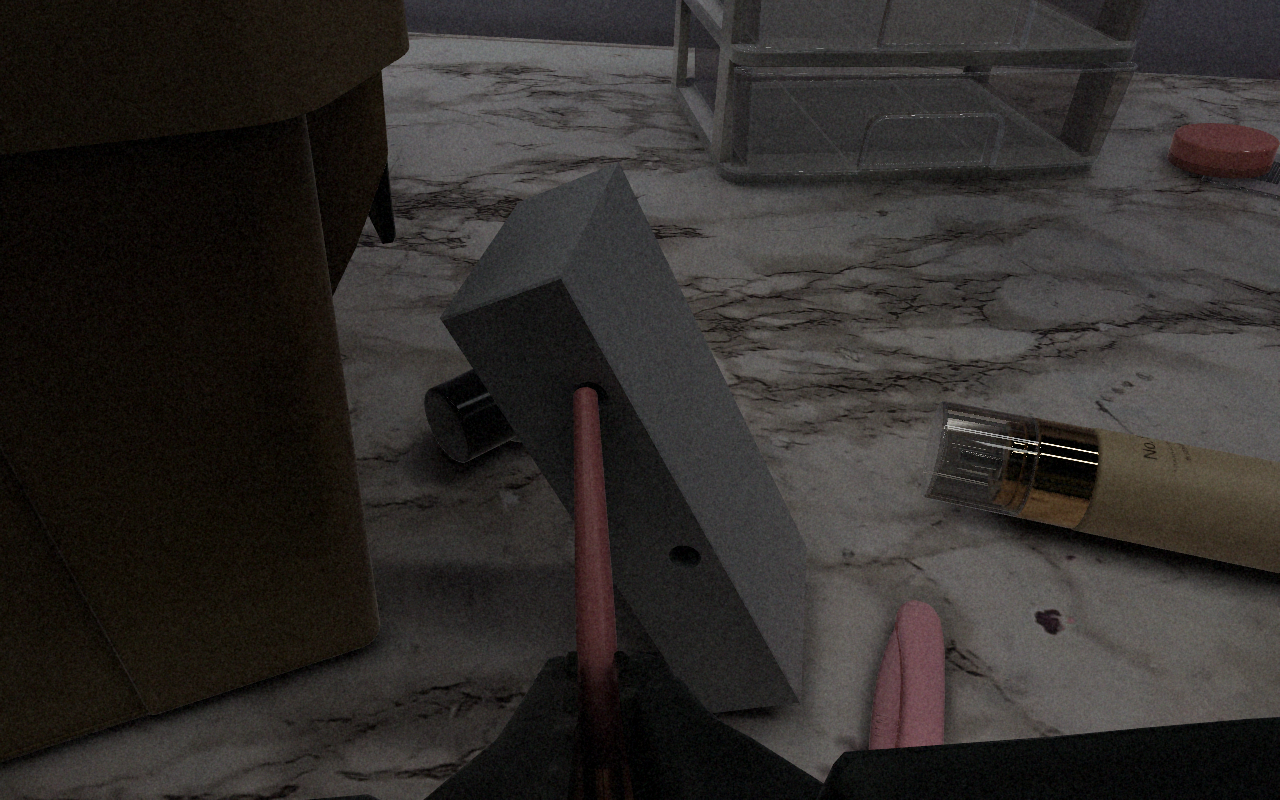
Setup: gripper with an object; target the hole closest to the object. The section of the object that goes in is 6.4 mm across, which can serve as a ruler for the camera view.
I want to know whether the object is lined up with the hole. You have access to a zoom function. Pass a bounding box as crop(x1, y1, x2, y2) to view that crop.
crop(470, 340, 690, 560)
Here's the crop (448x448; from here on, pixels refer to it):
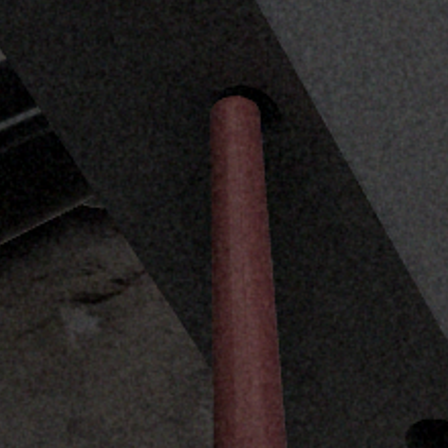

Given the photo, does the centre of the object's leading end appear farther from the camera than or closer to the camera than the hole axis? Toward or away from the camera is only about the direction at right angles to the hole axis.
closer

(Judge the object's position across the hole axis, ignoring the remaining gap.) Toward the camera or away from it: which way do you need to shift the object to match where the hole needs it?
Away

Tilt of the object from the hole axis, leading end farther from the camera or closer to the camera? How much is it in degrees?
closer, 16°

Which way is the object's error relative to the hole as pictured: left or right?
Left

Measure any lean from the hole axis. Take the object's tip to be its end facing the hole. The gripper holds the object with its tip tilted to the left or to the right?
The tip is tilted to the left.

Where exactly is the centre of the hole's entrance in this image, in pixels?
(245, 115)

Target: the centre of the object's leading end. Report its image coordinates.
(234, 105)

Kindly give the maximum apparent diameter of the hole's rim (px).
74 px

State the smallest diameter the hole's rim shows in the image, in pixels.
57 px

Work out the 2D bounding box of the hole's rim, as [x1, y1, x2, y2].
[209, 85, 281, 145]

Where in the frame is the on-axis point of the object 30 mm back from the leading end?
(247, 397)

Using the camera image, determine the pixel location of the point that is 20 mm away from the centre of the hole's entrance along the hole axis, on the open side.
(195, 248)

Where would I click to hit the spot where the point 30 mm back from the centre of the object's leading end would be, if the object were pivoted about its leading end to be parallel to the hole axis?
(152, 319)

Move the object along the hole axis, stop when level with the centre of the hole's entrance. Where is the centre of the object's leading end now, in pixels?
(241, 87)

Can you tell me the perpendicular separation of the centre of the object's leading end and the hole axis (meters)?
0.003 m

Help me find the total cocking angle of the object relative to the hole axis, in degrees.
25°
